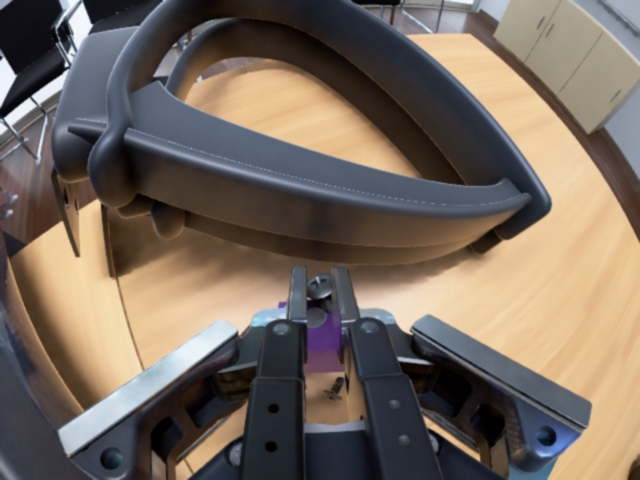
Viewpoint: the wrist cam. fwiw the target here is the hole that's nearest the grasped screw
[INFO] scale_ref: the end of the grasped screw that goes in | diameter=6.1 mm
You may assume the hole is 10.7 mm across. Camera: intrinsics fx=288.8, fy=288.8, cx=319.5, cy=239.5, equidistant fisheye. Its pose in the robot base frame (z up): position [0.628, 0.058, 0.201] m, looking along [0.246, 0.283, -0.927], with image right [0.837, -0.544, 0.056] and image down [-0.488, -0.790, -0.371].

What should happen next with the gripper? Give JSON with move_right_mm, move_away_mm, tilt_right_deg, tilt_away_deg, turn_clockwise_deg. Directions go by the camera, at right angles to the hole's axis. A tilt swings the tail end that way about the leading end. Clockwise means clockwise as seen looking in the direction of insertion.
{"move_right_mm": -7.9, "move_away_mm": 0.4, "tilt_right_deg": 1, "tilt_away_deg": -7, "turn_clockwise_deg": 0}
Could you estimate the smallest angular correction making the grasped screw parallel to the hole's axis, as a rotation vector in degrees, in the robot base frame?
[7, 0, 0]
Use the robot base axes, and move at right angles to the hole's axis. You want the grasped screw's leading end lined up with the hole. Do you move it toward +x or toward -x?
-x
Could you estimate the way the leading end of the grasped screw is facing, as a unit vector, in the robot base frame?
[-0.01, -0.60, -0.80]
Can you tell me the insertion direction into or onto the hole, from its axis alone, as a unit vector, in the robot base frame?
[0.00, -0.51, -0.86]
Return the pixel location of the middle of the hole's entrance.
[314, 317]
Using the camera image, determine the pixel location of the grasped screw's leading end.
[329, 308]
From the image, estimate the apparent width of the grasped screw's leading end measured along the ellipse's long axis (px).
13 px
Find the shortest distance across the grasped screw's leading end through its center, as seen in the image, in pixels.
10 px
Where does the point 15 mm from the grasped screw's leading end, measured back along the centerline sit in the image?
[320, 287]
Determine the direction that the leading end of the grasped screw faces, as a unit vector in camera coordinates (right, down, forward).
[0.28, 0.78, 0.57]
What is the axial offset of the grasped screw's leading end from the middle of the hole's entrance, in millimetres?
2.1 mm
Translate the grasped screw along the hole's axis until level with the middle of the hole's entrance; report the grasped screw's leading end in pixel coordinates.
[330, 311]
